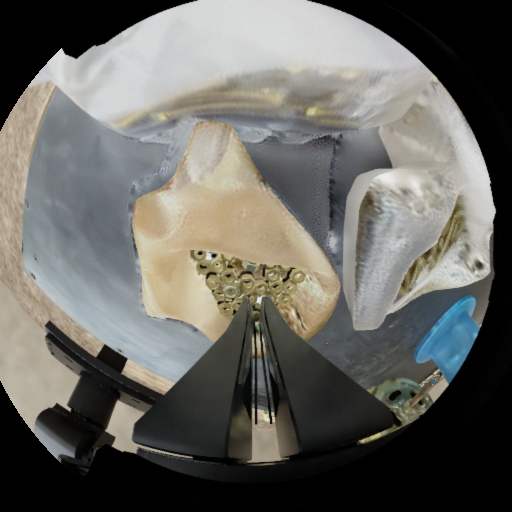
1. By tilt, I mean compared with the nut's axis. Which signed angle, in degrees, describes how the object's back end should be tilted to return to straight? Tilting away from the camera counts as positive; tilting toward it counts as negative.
+10°

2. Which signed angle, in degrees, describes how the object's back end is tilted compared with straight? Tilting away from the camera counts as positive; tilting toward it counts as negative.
-10°

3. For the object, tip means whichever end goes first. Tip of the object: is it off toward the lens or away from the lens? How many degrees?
Away from the lens, 10°

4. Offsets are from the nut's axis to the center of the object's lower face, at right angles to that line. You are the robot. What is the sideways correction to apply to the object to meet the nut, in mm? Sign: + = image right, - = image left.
-3 mm

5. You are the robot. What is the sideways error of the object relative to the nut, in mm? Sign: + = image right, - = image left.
+3 mm

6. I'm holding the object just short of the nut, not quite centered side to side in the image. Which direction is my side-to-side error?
Rightward.
